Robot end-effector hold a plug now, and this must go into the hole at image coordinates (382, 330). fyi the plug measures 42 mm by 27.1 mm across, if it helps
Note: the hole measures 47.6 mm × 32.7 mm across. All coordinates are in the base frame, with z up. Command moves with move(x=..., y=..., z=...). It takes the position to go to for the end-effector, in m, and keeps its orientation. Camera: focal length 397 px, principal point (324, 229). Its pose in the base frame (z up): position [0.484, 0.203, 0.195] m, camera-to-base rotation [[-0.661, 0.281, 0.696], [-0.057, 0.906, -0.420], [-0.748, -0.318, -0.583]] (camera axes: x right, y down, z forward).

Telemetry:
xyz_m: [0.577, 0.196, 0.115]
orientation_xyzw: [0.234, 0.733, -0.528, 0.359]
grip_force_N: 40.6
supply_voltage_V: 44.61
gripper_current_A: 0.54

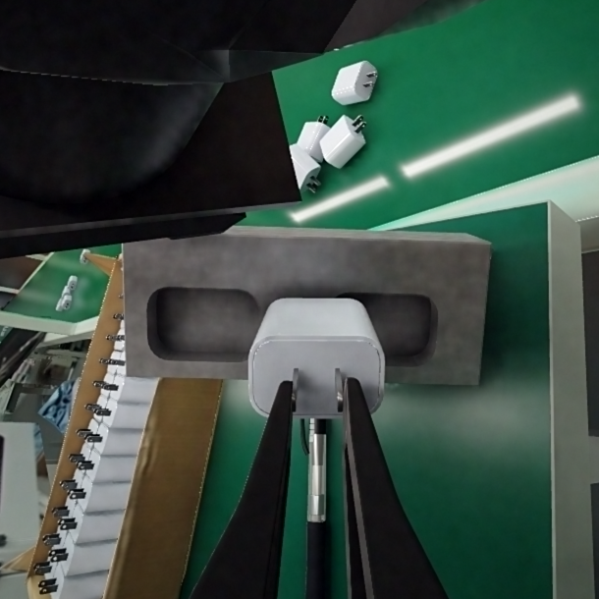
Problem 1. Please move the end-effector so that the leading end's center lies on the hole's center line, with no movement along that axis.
move(x=0.560, y=0.196, z=0.093)
